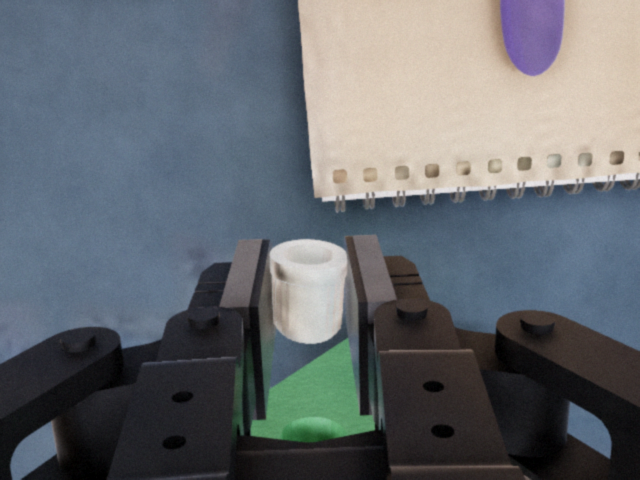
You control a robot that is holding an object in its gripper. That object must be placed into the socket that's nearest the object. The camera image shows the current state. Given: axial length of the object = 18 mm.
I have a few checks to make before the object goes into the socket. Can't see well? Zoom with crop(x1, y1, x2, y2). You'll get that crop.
crop(150, 140, 490, 480)
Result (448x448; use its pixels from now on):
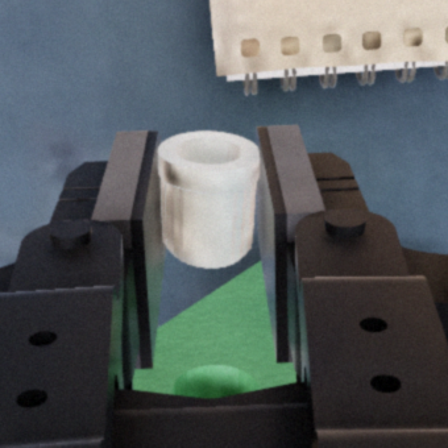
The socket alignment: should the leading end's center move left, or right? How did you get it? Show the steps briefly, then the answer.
Leading end at [207, 250], socket at [216, 390]
Gap along the axis ≈ 34.8 mm
Pushed straight in, it lands at [205, 425]
Its miss has a component of 11.1 px left
Scale that way ≈ 5.55 px/mm
Offset = 11.1 / 5.55 = 2.0 mm
Final answer: Right
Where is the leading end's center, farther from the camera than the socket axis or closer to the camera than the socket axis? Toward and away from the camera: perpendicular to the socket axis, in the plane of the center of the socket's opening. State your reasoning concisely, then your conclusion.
Leading end at [207, 250], socket at [216, 390]
Gap along the axis ≈ 34.8 mm
Pushed straight in, it lands at [205, 425]
Its miss has a component of 34.9 px closer to the camera
Scale that way ≈ 3.53 px/mm
Offset = 34.9 / 3.53 = 9.9 mm
Final answer: Closer
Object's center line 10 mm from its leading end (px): [209, 195]
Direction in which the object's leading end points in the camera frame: [-0.03, 0.93, 0.38]
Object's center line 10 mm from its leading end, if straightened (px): [208, 195]
